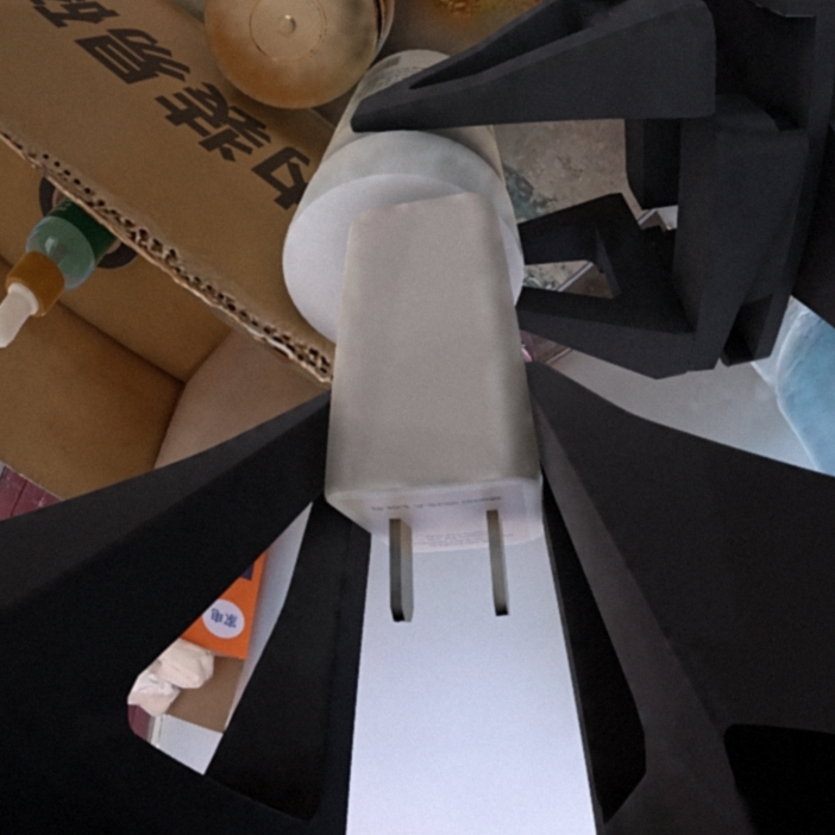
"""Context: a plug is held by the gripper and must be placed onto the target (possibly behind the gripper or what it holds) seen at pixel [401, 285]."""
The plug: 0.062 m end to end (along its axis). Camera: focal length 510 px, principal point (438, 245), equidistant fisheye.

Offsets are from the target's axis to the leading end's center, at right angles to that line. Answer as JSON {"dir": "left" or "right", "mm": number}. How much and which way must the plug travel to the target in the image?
{"dir": "left", "mm": 7}
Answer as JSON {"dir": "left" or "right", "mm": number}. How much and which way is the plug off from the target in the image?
{"dir": "right", "mm": 7}
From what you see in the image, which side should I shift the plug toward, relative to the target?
The left
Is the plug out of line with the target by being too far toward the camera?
Yes
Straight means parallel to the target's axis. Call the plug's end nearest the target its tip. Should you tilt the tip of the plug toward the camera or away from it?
away
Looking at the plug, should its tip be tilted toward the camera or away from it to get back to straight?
away
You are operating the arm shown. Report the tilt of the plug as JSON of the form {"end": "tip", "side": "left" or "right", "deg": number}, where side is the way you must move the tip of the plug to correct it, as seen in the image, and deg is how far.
{"end": "tip", "side": "right", "deg": 3.3}
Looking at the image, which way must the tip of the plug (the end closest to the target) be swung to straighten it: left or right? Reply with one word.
right
